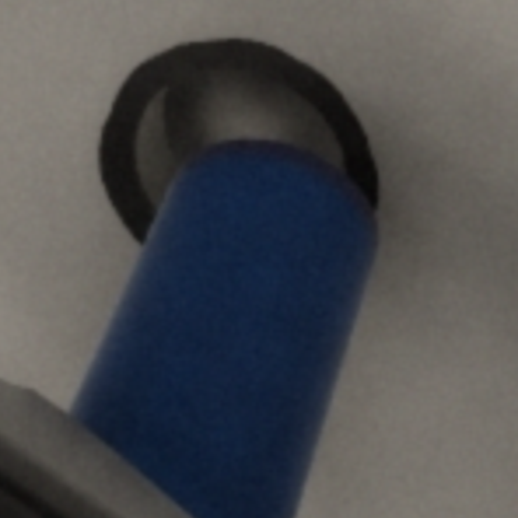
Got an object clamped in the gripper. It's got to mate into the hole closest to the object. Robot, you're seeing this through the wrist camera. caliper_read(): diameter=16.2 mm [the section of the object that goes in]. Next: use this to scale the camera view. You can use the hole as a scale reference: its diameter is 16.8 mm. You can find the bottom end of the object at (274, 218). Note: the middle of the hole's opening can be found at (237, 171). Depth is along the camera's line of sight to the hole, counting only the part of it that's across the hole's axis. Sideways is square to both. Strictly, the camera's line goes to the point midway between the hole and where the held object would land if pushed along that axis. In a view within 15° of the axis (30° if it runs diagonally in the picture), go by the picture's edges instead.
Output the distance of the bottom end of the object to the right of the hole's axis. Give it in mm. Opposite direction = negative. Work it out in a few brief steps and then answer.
Leading end at (274, 218), hole at (237, 171)
Gap along the axis ≈ 4.2 mm
Pushed straight in, it lands at (288, 192)
Its miss has a component of 55.0 px to the right
Scale that way ≈ 13.03 px/mm
Offset = 55.0 / 13.03 = 4.2 mm
Final answer: +4.2
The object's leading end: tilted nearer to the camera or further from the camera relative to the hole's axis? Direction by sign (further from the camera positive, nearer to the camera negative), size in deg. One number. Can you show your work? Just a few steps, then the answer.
Leading end at (274, 218)
20 mm back along its center line: (197, 419)
If it were straight, that would be at (196, 363)
The difference has a component of 53.7 px further from the camera
At about 11.97 px/mm, that's 53.7 / 11.97 = 4.5 mm
Its tail end leans asin(4.5 / 20) = 13° that way, so its leading end points nearer to the camera
Final answer: -13
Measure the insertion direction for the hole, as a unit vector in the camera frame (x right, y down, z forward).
[0.31, -0.49, 0.82]
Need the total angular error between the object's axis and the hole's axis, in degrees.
14
